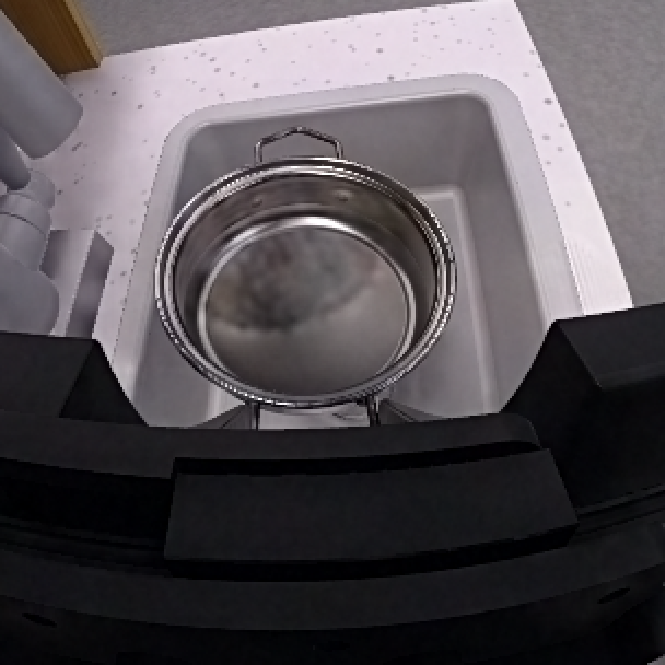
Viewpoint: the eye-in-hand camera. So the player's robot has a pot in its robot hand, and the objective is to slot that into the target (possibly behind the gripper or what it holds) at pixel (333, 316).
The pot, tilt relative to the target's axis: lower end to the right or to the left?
left

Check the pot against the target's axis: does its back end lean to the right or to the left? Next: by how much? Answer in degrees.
right, 11°

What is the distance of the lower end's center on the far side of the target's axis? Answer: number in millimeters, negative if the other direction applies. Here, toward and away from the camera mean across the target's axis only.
2.8
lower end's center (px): (306, 308)
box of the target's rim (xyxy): [98, 85, 588, 614]
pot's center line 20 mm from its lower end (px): (305, 280)
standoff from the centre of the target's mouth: 8.5 mm
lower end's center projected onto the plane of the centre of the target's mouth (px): (310, 318)
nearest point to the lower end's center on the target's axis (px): (329, 306)
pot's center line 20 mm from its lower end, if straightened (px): (294, 282)
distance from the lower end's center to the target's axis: 8.9 mm
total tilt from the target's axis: 11°
